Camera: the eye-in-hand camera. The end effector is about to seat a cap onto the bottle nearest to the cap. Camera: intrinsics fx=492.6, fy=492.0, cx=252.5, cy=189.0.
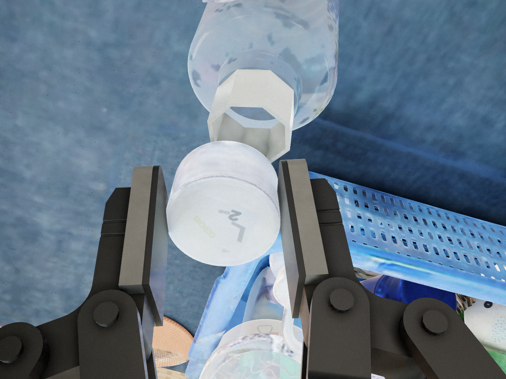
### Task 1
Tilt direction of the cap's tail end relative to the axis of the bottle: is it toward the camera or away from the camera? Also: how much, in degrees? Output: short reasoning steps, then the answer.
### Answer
If it were straight, the cap would be seen about 47° from end-on
It's seen about 33° from end-on
Its tail end leans 47 - 33 = 14° toward the camera, so its leading end points away from the camera
=> 14° toward
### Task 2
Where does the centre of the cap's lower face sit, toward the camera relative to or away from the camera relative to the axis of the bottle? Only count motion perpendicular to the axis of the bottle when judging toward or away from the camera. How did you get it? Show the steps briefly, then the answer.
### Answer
Leading end at (226, 184), bottle at (248, 136)
Gap along the axis ≈ 10.1 mm
Pushed straight on, it lands at (231, 162)
Its miss has a component of 29.3 px away from the camera
Scale that way ≈ 2.26 px/mm
Offset = 29.3 / 2.26 = 13.0 mm
=> Away
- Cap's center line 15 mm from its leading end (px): (224, 212)
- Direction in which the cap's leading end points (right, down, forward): [0.01, -0.56, 0.83]
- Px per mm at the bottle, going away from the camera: 2.4
